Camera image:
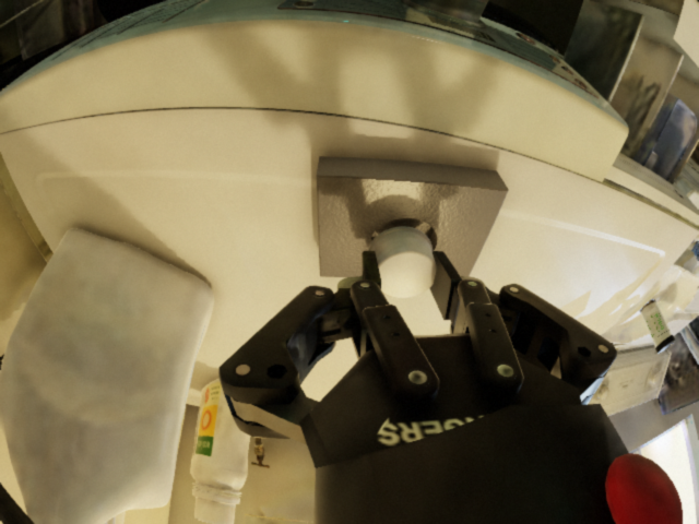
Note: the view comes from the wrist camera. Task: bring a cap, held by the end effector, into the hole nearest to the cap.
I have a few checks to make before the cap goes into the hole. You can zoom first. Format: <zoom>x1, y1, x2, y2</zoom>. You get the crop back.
<zoom>300, 150, 460, 310</zoom>
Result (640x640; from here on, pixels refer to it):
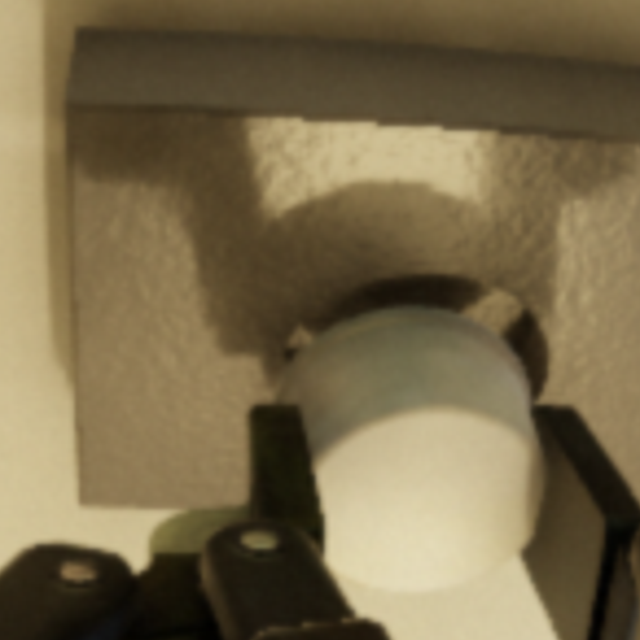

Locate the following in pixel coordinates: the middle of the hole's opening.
(415, 376)

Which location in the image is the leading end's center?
(401, 414)

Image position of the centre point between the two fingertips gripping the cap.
(408, 465)

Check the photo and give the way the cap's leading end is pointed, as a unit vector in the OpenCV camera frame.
[0.00, -0.63, 0.78]

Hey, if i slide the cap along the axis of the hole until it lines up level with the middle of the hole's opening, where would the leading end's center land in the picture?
(396, 381)

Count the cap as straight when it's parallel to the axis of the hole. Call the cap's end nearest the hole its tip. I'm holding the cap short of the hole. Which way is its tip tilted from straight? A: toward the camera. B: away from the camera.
B

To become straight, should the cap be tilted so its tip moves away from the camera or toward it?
It should be tilted so its tip moves toward the camera.

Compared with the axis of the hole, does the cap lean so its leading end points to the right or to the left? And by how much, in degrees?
left, 3 degrees
